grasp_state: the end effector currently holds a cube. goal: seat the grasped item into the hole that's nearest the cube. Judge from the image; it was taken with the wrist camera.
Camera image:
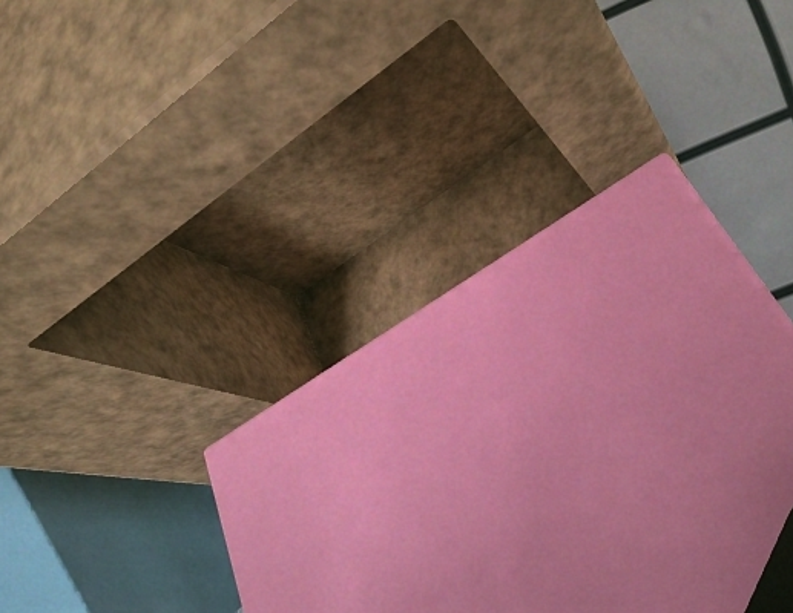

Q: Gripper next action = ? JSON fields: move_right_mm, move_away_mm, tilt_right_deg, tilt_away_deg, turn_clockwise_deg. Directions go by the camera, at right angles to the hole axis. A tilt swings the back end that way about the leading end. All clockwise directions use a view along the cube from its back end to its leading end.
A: {"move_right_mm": -14.1, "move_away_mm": -9.9, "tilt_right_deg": 0, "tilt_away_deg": 3, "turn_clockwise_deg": -4}
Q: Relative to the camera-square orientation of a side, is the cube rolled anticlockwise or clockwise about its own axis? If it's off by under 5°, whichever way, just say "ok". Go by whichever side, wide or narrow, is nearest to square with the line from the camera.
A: Anticlockwise
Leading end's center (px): [519, 378]
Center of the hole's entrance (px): [378, 280]
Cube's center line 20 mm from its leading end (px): [574, 489]
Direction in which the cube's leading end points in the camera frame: [-0.40, -0.78, 0.48]
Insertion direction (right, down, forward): [-0.39, -0.81, 0.44]
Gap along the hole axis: 21.7 mm
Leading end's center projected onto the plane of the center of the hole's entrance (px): [468, 272]
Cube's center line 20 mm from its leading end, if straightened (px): [574, 491]
